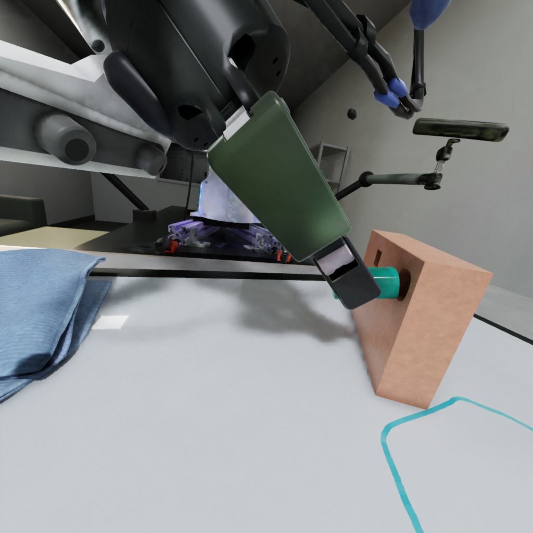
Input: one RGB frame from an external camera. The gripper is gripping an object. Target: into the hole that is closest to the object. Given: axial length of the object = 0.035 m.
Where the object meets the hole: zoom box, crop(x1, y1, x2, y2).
crop(360, 230, 460, 330)
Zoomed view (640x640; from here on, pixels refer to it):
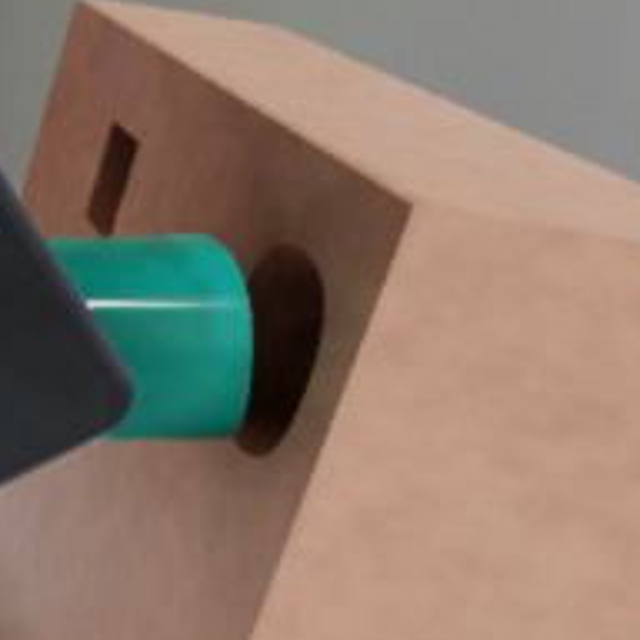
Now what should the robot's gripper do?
Tilt the object's back end 13° up in the image, pivoting on its leading end. Shift the object 1.9 mm towards the camera. Then guide it straight in.
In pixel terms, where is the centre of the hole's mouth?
(268, 348)
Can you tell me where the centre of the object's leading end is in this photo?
(214, 335)
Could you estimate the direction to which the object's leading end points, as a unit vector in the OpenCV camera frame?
[0.98, -0.04, -0.19]
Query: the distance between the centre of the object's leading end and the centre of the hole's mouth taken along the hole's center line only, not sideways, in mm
3.9 mm
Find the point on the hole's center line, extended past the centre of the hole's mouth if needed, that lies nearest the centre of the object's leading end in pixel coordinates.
(221, 339)
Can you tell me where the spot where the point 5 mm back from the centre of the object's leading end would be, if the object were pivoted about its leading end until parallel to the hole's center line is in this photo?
(157, 324)
